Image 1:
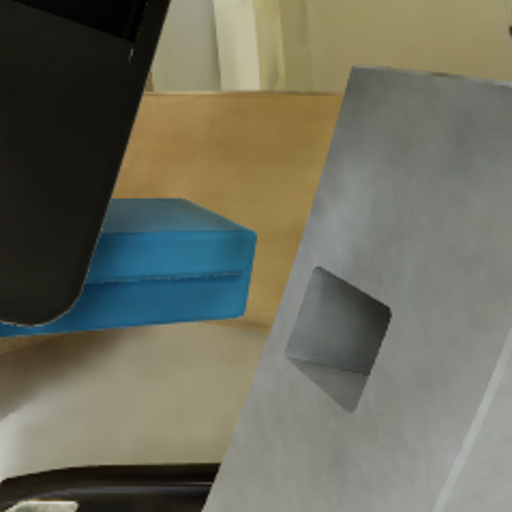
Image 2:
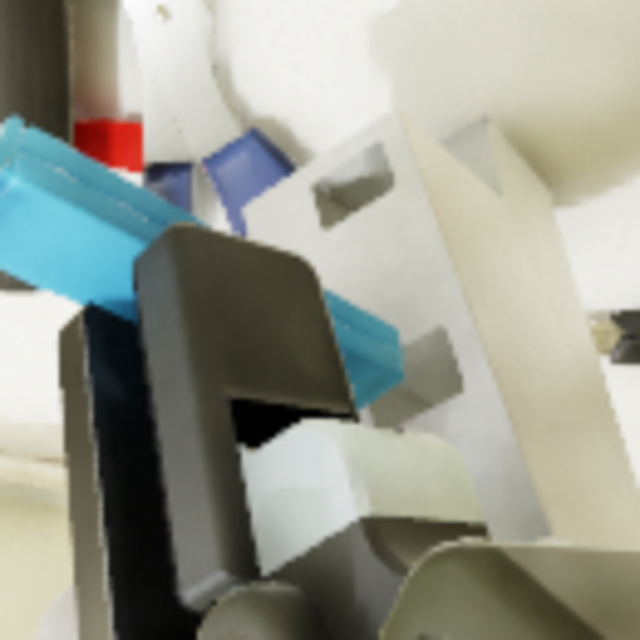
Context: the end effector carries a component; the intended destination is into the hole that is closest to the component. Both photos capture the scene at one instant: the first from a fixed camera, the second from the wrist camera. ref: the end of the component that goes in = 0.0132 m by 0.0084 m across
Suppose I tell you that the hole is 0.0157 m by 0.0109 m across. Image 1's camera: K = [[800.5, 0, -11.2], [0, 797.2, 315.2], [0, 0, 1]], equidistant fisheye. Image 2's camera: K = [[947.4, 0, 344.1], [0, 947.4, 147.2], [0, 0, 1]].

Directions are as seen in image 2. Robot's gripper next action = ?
Swing the component's back end 15° closer to the camera, pivoting on its leading end. Move the component 2.2 mm up in the image and 4.4 mm farther from the camera. Then push it straight in.
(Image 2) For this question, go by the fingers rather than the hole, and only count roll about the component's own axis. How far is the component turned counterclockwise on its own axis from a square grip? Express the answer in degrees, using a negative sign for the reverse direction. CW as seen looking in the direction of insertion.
0
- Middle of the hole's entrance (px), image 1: [333, 335]
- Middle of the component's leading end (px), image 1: [215, 254]
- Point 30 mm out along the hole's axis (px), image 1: [52, 273]
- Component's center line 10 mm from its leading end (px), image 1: [119, 257]
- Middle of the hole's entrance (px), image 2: [410, 380]
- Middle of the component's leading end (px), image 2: [369, 377]
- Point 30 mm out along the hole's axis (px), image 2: [285, 315]
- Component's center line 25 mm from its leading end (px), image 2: [217, 302]
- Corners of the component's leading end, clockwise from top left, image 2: [333, 376], [401, 327], [409, 379], [337, 428]
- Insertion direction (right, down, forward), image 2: [0.57, 0.44, 0.70]
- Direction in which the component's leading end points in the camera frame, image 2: [0.73, 0.48, 0.49]
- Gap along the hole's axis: 15.0 mm
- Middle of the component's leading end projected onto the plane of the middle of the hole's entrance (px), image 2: [427, 405]
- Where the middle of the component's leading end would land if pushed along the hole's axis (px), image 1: [342, 287]
